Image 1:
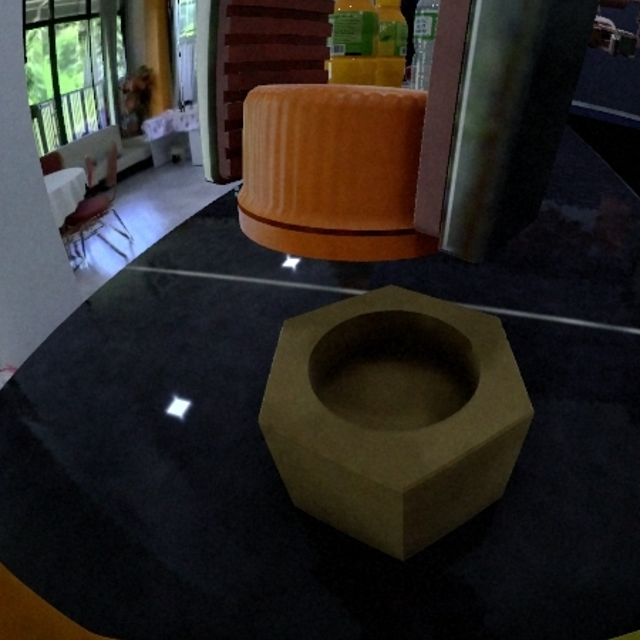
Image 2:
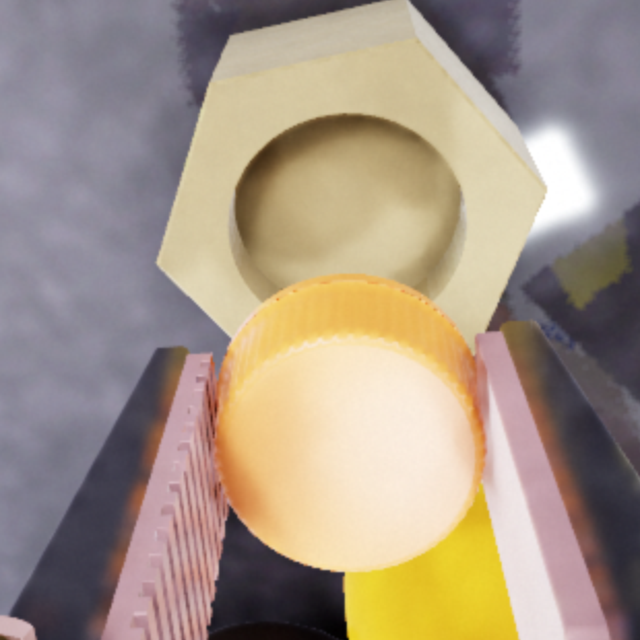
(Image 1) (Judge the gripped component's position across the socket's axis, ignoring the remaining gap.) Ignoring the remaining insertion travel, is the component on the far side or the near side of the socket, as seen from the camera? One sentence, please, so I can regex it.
It is on the near side.

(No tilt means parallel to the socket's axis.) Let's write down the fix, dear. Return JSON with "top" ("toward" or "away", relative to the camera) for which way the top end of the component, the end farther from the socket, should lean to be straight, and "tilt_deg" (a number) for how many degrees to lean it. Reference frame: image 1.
{"top": "toward", "tilt_deg": 4}

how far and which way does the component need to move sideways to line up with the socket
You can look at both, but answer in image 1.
6.0 mm right

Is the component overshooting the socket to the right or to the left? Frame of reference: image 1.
left

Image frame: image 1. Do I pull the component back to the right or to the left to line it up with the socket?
right

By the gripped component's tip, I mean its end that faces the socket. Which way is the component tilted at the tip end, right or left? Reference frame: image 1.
Left

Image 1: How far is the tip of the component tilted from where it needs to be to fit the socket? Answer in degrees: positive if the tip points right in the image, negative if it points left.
-4°

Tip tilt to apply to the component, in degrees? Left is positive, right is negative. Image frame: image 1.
-4°
